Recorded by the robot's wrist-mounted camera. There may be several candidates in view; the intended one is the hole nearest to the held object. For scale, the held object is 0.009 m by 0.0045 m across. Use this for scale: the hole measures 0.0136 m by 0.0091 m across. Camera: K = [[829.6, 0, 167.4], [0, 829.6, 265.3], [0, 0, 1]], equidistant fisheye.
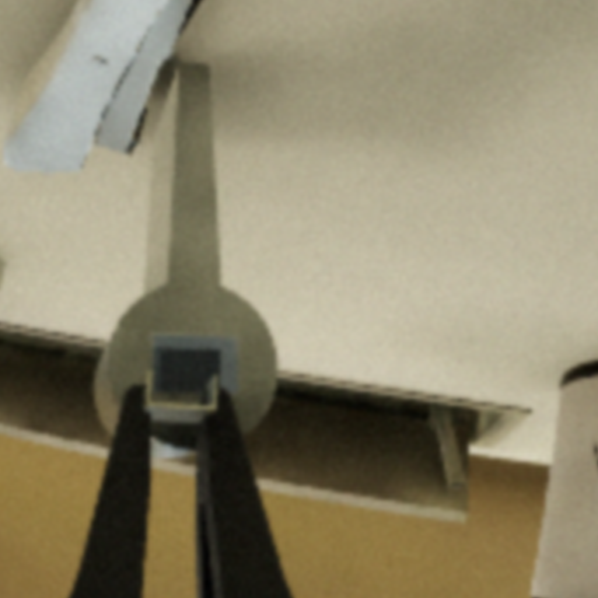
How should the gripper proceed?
Tilt the held object's tail end 6 deg to the right, pivoting on its leading end. Twist it 3 deg anticlockwise, as seen from its tail end. Move the held object 0.004 m to the right and 0.007 m toward the top of the picture. Then guide it straight in.
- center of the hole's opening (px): (194, 364)
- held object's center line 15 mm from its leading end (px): (178, 398)
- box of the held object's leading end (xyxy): [143, 391, 202, 423]
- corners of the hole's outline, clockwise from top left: (153, 334), (236, 337), (236, 393), (152, 391)
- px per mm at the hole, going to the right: 6.1
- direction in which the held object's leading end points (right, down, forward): [-0.04, 0.25, 0.97]
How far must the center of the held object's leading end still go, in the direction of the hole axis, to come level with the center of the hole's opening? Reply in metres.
Hard to tell from nearly end-on: about 0.000 to 0.011 m. A side view would help.
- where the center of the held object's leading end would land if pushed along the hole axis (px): (172, 407)
